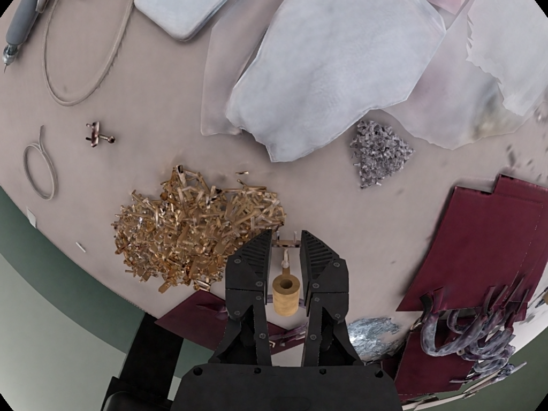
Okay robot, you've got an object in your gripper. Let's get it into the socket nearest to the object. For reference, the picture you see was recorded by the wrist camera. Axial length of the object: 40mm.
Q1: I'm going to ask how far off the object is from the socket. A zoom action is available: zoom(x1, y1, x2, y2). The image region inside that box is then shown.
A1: zoom(250, 220, 350, 320)
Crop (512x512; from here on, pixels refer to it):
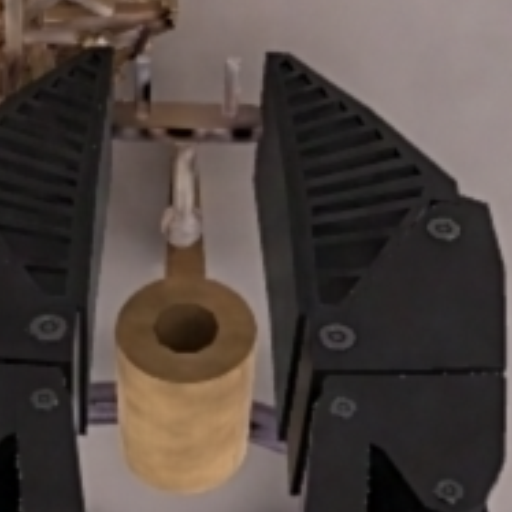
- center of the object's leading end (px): (182, 240)
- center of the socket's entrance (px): (186, 327)
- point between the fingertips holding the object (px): (186, 117)
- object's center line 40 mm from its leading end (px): (188, 58)
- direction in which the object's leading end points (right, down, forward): [0.00, 0.90, 0.43]
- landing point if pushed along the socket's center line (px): (181, 253)
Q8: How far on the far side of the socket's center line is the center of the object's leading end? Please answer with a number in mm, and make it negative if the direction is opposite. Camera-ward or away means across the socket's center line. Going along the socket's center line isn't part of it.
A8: 18.1
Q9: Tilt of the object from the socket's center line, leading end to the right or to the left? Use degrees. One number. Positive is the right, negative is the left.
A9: -1.0
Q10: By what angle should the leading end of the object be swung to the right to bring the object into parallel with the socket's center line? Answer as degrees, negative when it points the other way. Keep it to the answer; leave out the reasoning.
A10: 1.0
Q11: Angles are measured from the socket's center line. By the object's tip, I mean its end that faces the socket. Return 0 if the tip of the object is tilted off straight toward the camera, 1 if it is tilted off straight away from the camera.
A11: 0
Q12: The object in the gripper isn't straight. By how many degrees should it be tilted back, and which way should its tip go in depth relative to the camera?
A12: 6.1°, tip away from the camera
